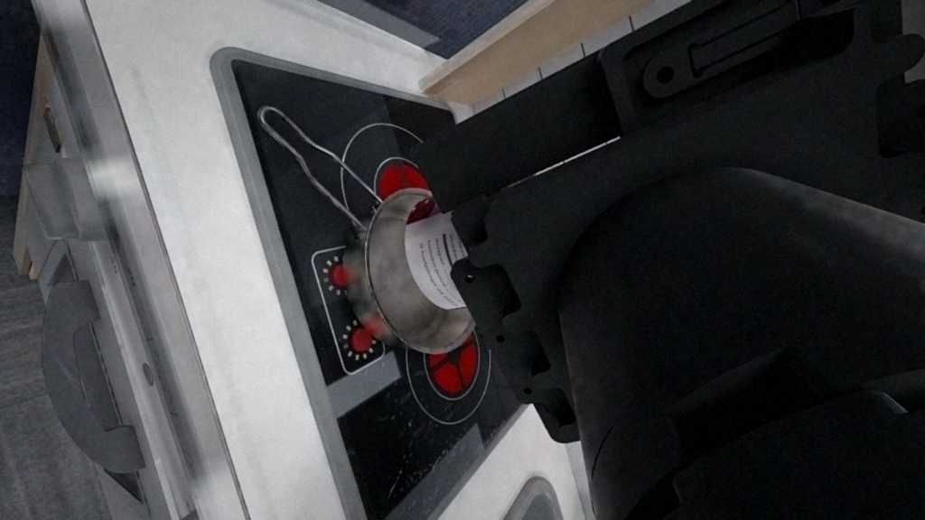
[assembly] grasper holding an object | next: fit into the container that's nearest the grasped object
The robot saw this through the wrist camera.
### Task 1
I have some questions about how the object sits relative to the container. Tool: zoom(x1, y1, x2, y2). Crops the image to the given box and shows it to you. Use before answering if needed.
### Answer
zoom(180, 100, 500, 420)
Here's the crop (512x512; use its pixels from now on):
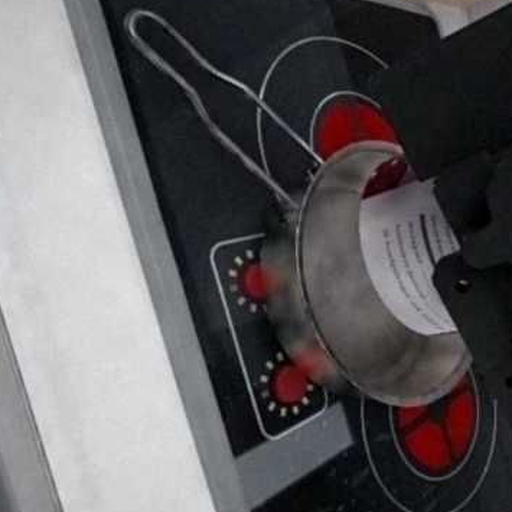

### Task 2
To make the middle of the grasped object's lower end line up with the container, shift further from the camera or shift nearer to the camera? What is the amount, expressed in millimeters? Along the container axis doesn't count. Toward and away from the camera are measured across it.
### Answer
Further, 4.6 mm

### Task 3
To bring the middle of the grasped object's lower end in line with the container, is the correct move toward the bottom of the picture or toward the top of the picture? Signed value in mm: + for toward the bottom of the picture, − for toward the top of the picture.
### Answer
7.0

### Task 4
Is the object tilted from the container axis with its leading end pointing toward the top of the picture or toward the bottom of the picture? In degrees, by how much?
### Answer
Up, 1°

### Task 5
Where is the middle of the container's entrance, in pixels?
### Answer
(407, 269)

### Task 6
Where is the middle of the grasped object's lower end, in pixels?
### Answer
(425, 243)

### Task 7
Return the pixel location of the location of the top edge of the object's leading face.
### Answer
(402, 154)

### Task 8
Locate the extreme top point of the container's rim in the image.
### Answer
(374, 145)

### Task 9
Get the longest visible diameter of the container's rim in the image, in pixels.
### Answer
257 px

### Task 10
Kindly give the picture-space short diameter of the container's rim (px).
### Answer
172 px

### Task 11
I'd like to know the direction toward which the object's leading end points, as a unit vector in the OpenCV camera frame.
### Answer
[-0.79, 0.19, 0.58]

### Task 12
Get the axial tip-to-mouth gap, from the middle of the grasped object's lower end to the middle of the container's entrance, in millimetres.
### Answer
15.3 mm

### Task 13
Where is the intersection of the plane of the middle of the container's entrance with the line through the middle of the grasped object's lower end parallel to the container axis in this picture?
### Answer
(394, 252)

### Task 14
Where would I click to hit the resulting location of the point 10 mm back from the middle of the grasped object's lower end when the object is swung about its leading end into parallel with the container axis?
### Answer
(447, 237)
